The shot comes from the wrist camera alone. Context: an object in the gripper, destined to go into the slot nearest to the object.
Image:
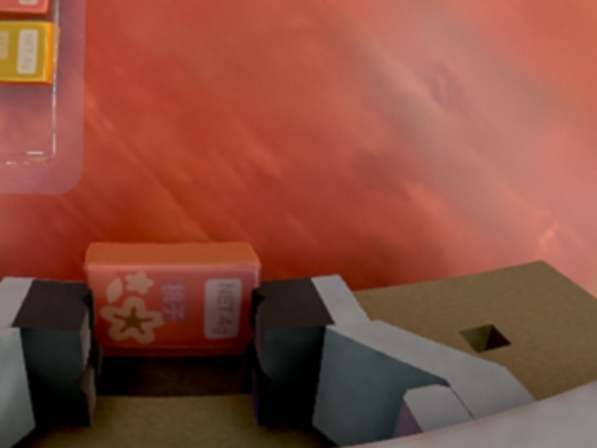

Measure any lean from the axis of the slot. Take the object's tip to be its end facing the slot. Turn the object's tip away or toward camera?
toward
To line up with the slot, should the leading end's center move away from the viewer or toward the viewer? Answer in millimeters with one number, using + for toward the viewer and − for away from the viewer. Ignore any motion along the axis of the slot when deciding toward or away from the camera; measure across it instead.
0.2
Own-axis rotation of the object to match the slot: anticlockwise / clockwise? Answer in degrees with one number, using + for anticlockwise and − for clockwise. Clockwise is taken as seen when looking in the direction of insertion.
0
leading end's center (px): (172, 340)
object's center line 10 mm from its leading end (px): (172, 293)
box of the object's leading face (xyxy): [95, 326, 253, 353]
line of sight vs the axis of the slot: 51°
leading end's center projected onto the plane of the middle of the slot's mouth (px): (173, 375)
